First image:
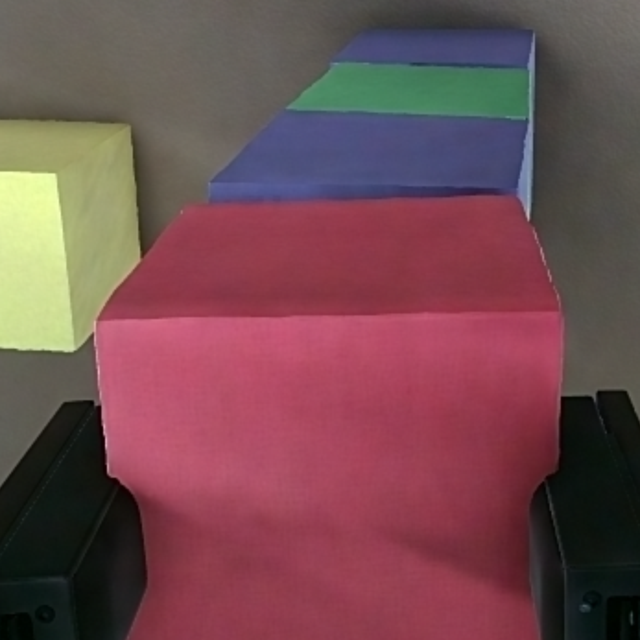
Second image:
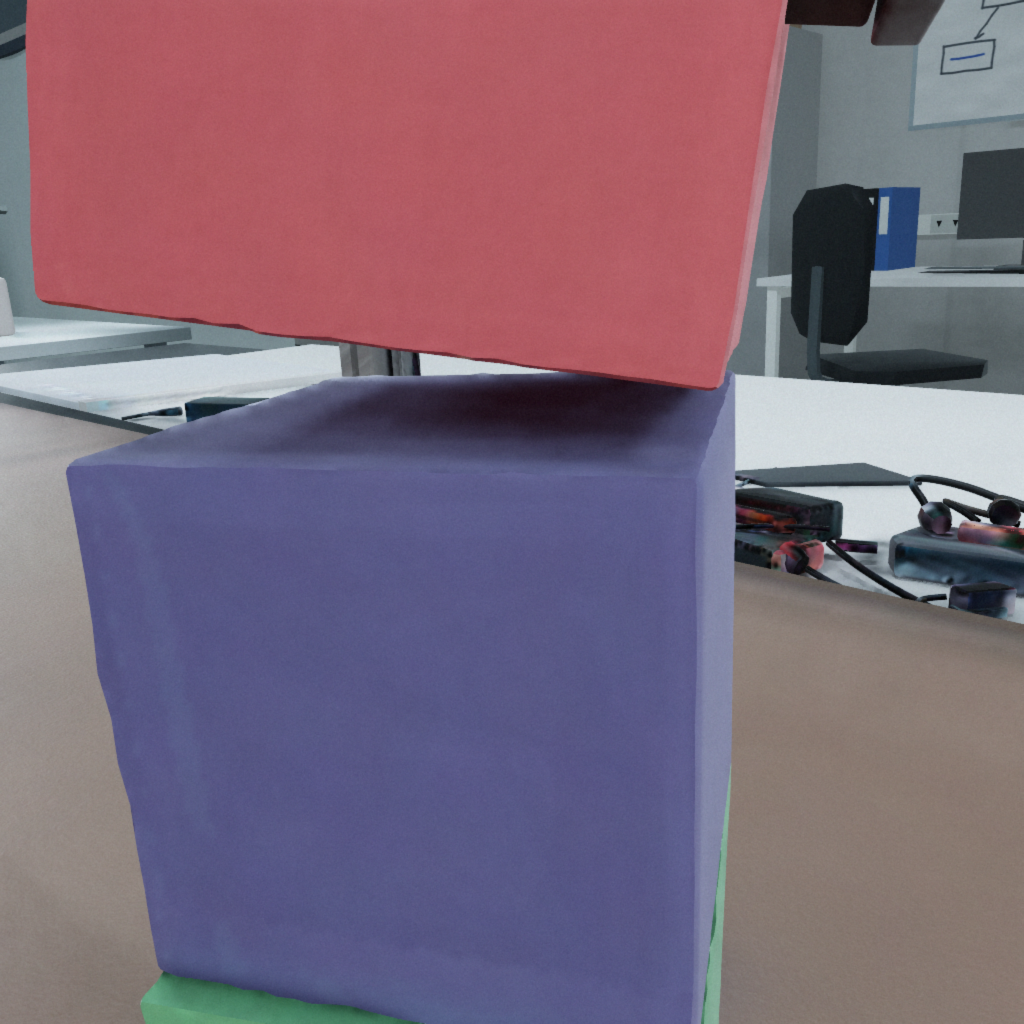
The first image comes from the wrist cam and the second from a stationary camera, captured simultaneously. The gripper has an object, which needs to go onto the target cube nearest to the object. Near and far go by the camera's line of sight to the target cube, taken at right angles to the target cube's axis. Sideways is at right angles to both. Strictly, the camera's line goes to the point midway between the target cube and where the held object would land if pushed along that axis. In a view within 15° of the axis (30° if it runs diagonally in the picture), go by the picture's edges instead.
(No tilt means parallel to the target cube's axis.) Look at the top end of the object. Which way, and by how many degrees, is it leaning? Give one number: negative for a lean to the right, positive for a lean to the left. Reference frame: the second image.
-9°
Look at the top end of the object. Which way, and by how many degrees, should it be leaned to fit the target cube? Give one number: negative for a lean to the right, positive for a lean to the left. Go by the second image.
+9°
